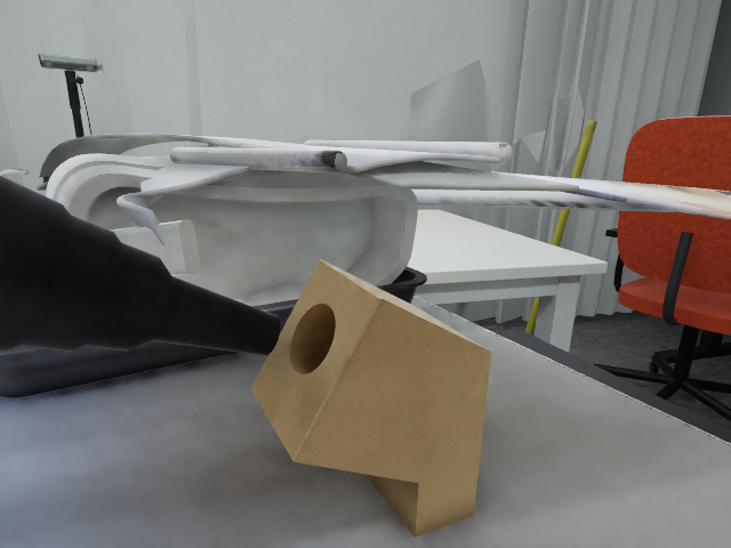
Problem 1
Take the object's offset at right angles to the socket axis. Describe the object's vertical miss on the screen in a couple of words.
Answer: Too far down
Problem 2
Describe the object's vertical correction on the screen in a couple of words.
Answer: Move it up
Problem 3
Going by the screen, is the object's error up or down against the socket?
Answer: The error is down on the screen.
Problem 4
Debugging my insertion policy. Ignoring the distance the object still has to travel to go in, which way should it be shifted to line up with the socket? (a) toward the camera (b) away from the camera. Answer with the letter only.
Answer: a
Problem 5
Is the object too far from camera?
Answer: Yes
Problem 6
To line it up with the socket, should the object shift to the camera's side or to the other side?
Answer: the camera's side
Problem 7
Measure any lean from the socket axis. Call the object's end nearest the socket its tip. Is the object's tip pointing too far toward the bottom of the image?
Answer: No
